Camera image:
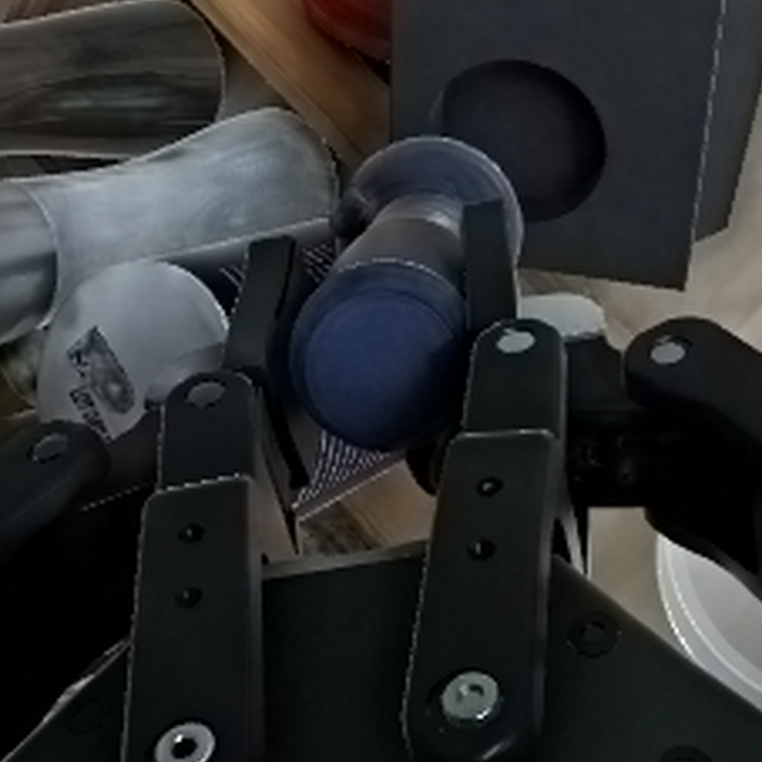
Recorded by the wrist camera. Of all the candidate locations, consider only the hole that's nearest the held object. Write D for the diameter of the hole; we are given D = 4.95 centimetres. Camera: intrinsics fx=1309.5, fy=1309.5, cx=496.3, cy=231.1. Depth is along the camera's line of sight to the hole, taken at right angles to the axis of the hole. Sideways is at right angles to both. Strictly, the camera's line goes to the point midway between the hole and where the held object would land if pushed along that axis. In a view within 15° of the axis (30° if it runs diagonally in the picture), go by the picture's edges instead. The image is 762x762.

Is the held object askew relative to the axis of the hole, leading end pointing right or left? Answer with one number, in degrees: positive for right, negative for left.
-2
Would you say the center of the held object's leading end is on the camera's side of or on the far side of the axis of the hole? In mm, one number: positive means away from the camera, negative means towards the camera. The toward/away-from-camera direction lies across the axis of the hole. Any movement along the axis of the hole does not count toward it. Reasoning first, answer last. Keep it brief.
Leading end at (433, 221), hole at (516, 144)
Gap along the axis ≈ 40.7 mm
Pushed straight in, it lands at (470, 148)
Its miss has a component of 23.3 px away from the camera
Scale that way ≈ 3.18 px/mm
Offset = 23.3 / 3.18 = 7.3 mm
=> +7.3
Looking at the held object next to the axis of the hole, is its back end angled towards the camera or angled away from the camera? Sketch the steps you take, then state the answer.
Leading end at (433, 221)
50 mm back along its center line: (421, 252)
If it were straight, that would be at (376, 335)
The difference has a component of 80.3 px towards the camera
At about 3.73 px/mm, that's 80.3 / 3.73 = 21.5 mm
Its back end leans asin(21.5 / 50) = 25° that way, so its leading end points away from the camera
=> Towards
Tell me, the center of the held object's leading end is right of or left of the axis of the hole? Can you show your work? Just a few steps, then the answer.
Leading end at (433, 221), hole at (516, 144)
Gap along the axis ≈ 40.7 mm
Pushed straight in, it lands at (470, 148)
Its miss has a component of 39.4 px left
Scale that way ≈ 3.65 px/mm
Offset = 39.4 / 3.65 = 10.8 mm
=> Left
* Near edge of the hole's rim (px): (552, 69)
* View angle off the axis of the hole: 29°
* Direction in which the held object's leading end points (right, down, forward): [0.00, -0.14, 0.99]
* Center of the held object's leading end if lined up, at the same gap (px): (483, 218)
